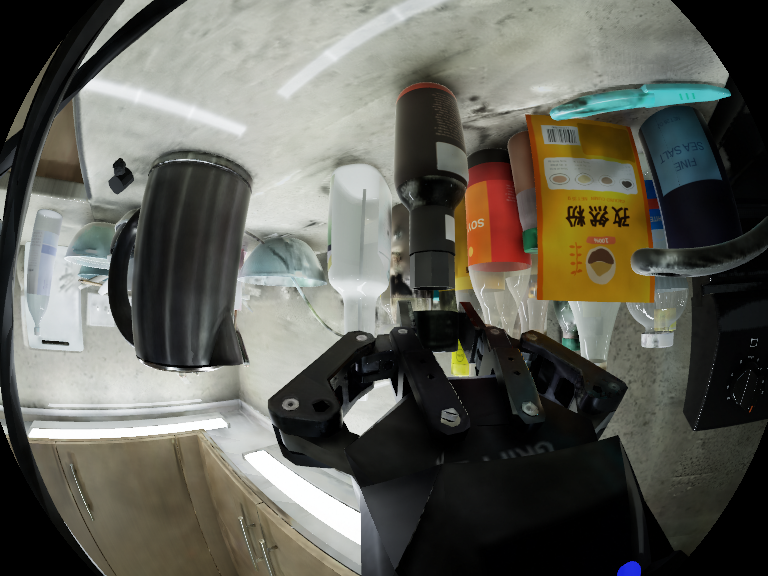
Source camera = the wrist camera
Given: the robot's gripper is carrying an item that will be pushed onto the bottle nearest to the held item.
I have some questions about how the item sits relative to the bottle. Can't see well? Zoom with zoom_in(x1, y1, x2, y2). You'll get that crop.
zoom_in(390, 260, 490, 360)
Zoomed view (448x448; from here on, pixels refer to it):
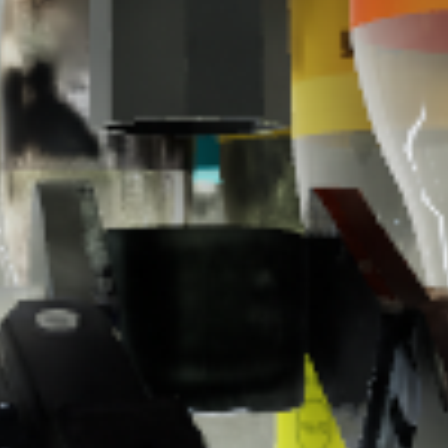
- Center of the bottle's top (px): (190, 127)
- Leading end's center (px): (188, 236)
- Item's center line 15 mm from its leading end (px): (189, 344)
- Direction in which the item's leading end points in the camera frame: [0.01, -0.98, 0.18]
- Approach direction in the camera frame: [0.01, -1.00, 0.09]
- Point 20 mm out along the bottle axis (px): (190, 270)
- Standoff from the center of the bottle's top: 15.3 mm
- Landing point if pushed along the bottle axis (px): (188, 127)
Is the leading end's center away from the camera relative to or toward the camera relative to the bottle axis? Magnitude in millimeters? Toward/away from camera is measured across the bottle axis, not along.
Can't tell exactly from this view: somewhere between 13.0 mm toward and 15.0 mm away. A closer look or another angle would help.
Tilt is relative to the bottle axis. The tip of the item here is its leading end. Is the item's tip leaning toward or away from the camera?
It's leaning away from the camera.
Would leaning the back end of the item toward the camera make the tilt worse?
Yes
